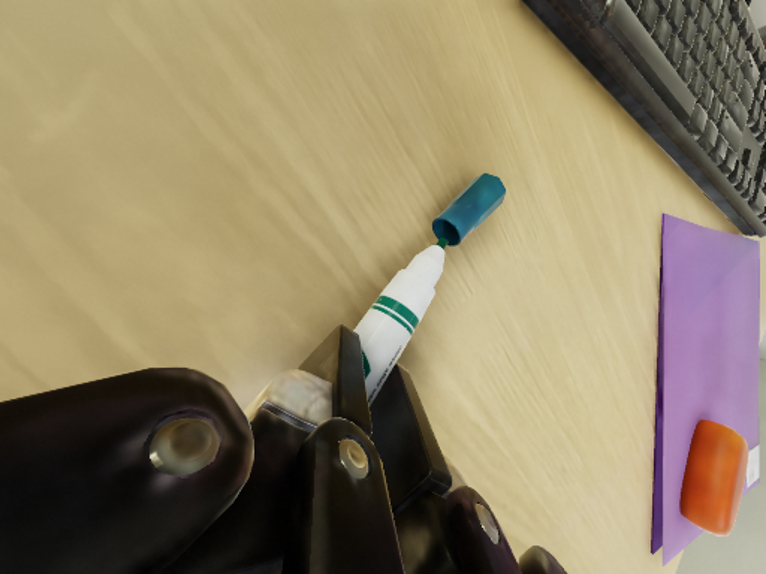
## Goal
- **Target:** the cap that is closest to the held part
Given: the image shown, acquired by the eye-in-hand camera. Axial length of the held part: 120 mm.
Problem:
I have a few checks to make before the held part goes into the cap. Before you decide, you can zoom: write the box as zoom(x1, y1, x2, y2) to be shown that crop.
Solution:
zoom(390, 160, 540, 310)
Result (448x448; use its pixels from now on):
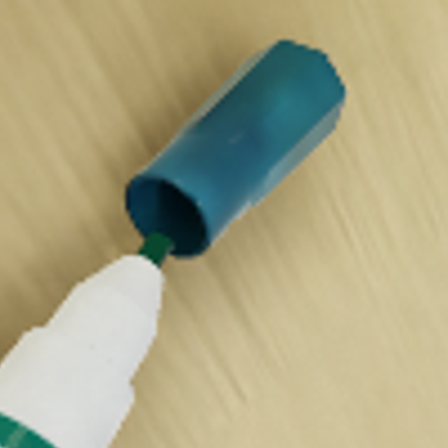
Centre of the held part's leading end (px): [166, 235]
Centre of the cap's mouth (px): [165, 218]
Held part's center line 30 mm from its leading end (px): [52, 407]
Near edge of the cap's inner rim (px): [187, 196]
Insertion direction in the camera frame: [0.68, -0.67, 0.30]
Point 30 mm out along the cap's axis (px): [24, 357]
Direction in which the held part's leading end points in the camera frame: [0.55, -0.77, 0.33]
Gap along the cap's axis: 3.6 mm
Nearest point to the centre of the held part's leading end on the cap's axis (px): [149, 233]
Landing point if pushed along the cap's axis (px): [181, 219]
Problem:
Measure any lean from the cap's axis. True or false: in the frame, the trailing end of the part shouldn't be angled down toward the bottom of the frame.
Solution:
True
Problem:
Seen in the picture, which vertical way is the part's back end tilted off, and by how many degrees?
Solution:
Down, 10°
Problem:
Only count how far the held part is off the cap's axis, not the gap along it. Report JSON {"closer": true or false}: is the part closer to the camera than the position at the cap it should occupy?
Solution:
{"closer": true}
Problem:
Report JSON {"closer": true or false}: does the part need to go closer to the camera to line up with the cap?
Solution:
{"closer": false}
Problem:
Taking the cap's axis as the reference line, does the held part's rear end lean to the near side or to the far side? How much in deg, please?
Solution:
Near side, 1°
